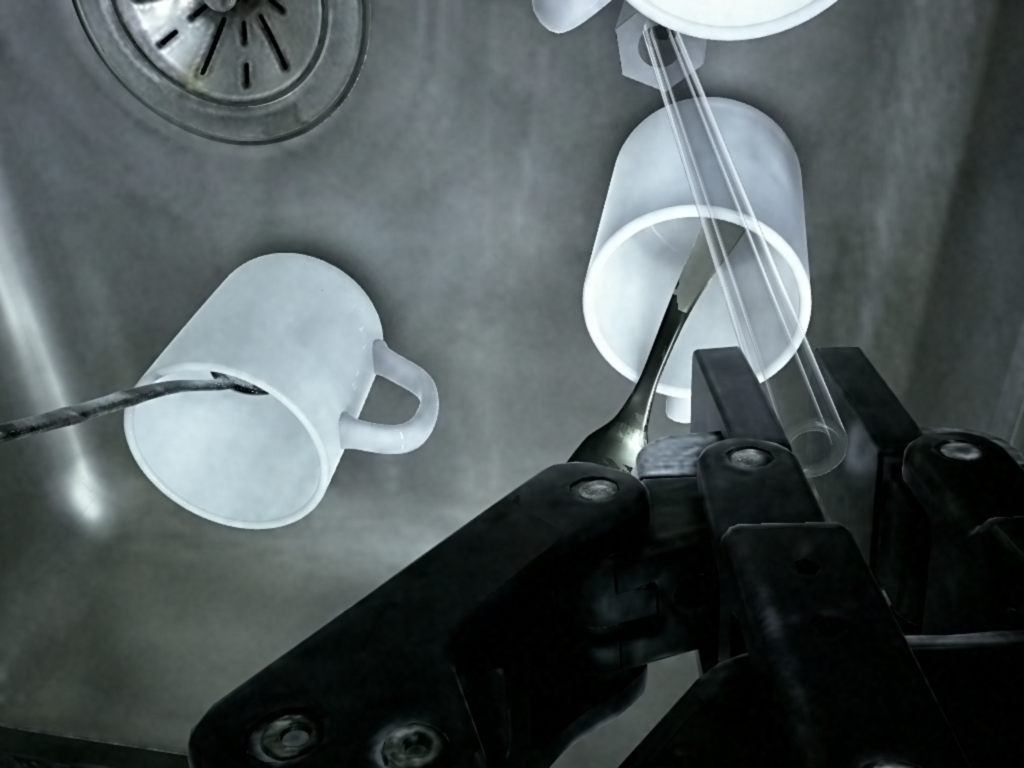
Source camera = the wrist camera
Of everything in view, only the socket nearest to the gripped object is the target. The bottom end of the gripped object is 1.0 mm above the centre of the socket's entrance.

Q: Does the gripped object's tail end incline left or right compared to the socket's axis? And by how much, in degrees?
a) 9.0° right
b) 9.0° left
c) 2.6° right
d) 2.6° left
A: a

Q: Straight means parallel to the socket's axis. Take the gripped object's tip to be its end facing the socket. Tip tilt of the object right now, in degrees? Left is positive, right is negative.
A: +9.0°

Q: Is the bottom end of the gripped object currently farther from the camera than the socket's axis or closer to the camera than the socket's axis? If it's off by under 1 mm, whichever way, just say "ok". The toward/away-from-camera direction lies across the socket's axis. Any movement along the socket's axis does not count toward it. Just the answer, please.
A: Closer

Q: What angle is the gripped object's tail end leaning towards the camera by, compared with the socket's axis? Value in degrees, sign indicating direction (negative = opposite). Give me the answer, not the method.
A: 4.5

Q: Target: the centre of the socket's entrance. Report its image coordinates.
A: (659, 46)

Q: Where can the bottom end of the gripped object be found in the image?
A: (659, 31)

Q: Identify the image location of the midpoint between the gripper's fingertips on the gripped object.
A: (775, 407)

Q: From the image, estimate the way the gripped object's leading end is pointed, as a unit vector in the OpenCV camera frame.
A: [0.02, -0.55, 0.84]

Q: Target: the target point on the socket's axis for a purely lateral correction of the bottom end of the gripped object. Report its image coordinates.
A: (659, 47)

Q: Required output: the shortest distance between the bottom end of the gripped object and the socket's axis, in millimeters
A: 4.9 mm
